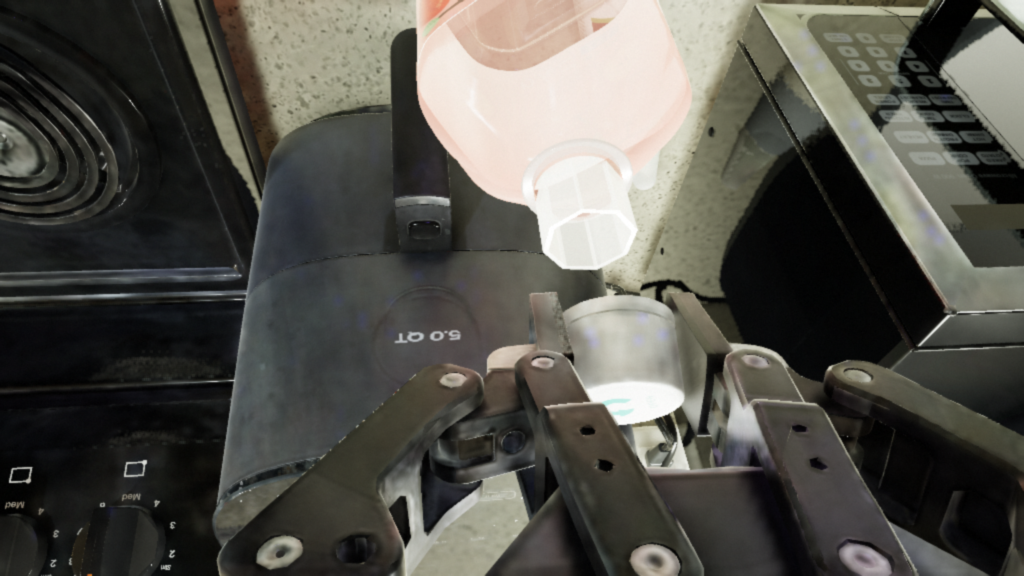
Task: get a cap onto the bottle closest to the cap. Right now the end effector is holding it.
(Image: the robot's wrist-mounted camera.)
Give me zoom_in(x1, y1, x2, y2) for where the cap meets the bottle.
zoom_in(470, 180, 750, 460)
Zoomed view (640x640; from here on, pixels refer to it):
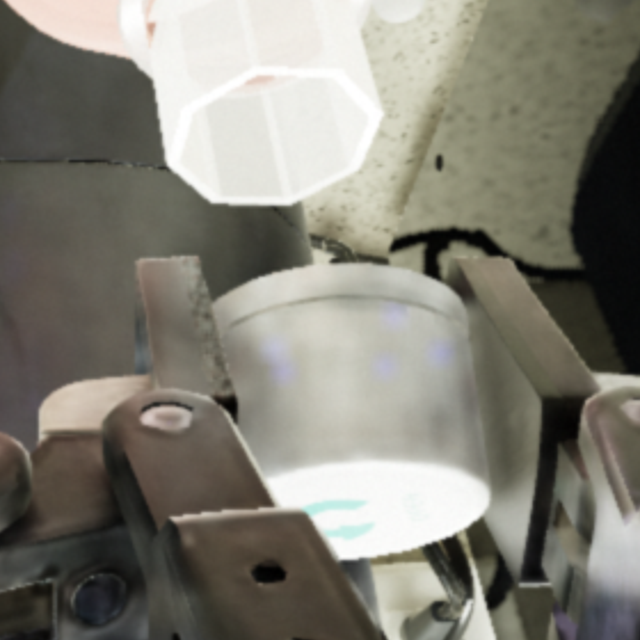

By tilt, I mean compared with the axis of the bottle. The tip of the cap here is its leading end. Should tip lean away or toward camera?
away

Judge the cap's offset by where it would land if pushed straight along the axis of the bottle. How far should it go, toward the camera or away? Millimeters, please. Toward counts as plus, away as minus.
+10.2 mm

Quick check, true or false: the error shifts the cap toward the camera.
False

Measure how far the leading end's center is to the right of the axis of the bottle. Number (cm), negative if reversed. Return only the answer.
0.13

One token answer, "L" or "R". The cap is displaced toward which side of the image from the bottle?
R

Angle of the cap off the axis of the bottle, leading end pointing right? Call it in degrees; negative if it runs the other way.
6

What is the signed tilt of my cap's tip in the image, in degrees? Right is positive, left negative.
6°

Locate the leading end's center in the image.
[328, 328]

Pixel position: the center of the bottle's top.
[273, 139]

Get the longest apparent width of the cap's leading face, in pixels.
272

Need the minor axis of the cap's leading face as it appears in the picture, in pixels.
125

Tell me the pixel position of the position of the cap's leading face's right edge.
[467, 310]

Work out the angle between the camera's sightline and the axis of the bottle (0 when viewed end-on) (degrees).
50

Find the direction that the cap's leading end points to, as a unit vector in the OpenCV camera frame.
[-0.02, -0.86, 0.52]

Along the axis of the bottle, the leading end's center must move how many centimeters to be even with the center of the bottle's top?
2.12 cm

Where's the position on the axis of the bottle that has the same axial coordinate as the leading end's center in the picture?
[306, 282]

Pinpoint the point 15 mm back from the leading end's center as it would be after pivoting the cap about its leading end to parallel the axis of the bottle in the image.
[355, 440]
